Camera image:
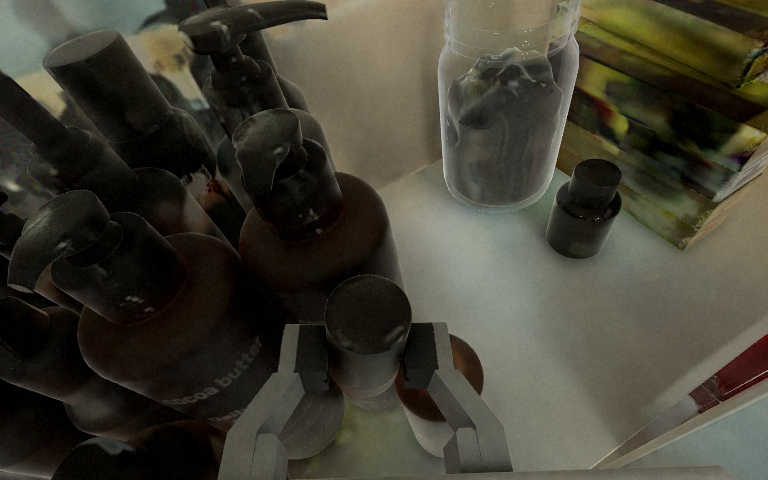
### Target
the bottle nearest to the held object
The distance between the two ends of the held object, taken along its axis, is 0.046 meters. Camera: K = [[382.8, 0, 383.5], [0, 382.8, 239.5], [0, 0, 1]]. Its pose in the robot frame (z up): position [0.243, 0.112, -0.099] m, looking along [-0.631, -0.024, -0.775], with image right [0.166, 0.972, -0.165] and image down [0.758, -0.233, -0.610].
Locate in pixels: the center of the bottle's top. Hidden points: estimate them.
(436, 368)
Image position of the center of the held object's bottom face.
(364, 363)
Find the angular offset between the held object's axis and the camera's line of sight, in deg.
19
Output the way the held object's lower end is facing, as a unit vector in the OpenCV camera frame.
[-0.07, 0.60, 0.79]
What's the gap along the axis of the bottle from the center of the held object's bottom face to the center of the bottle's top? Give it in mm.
30.5 mm
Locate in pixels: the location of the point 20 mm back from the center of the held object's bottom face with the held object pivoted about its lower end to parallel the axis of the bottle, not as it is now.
(353, 343)
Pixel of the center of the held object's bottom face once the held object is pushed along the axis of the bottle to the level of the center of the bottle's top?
(378, 387)
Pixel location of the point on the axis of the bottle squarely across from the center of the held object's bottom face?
(431, 341)
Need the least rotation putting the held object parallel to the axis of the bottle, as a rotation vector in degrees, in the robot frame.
[13, -3, 0]
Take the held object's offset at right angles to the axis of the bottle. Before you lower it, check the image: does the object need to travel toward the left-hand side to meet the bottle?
No
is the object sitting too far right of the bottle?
no
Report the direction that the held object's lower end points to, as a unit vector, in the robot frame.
[-0.06, -0.23, -0.97]
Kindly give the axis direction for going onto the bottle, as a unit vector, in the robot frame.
[0.00, 0.00, -1.00]
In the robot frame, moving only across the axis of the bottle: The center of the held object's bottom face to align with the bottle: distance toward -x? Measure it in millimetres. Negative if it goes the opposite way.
2.5
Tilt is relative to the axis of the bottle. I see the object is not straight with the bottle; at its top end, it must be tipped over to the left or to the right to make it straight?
It must be tipped to the left.
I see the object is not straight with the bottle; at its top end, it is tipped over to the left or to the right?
It is tipped to the right.
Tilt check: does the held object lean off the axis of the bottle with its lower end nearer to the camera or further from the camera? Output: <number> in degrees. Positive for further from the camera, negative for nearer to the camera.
5
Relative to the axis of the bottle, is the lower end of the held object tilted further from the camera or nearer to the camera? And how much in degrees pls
5 deg further
